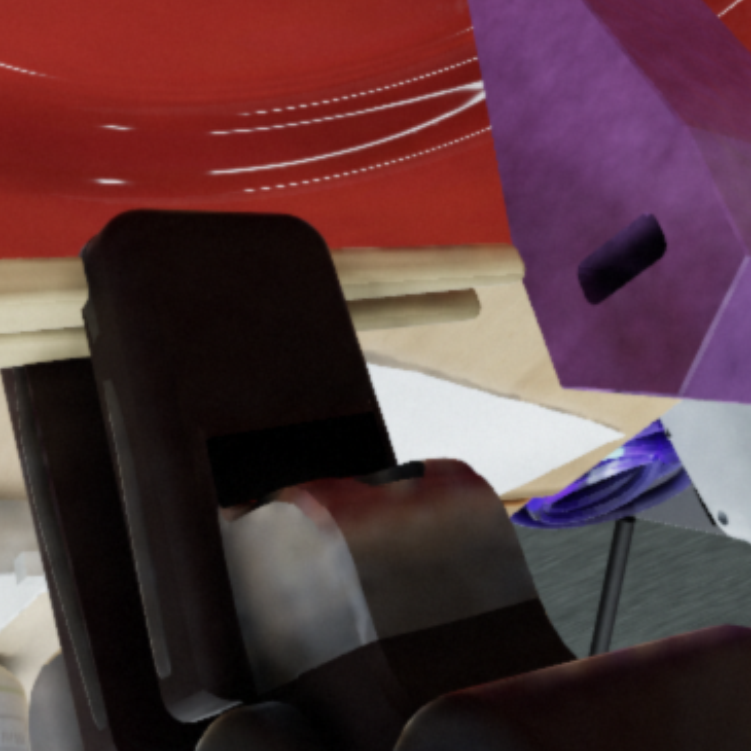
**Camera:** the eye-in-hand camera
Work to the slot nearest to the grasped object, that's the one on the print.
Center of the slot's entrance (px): (620,259)
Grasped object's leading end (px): (490,282)
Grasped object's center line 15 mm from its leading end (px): (386,289)
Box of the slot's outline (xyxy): [577, 213, 666, 304]
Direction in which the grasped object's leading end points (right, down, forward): [0.75, 0.06, 0.65]

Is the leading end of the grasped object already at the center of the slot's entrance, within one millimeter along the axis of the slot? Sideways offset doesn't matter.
No
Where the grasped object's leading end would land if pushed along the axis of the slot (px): (605,299)

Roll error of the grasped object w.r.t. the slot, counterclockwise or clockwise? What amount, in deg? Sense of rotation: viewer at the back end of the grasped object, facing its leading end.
0 degrees

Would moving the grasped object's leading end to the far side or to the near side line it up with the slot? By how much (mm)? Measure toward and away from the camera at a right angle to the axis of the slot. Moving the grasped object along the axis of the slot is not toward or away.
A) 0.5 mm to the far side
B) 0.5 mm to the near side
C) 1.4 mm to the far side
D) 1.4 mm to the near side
D

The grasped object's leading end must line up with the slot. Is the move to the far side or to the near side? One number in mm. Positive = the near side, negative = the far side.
1.4

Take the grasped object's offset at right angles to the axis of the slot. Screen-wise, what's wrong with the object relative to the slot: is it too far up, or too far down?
It's too far down on the screen.

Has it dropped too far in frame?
Yes

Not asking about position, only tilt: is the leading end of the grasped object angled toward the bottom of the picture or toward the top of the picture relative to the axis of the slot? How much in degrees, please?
Up, 8 degrees

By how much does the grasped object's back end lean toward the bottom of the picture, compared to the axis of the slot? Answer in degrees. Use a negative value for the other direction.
8

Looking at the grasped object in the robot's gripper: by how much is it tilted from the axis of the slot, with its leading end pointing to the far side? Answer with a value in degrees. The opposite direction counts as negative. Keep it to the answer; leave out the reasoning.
3

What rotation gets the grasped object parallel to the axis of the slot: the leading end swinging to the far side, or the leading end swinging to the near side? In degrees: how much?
Near side, 3 degrees
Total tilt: 9 degrees
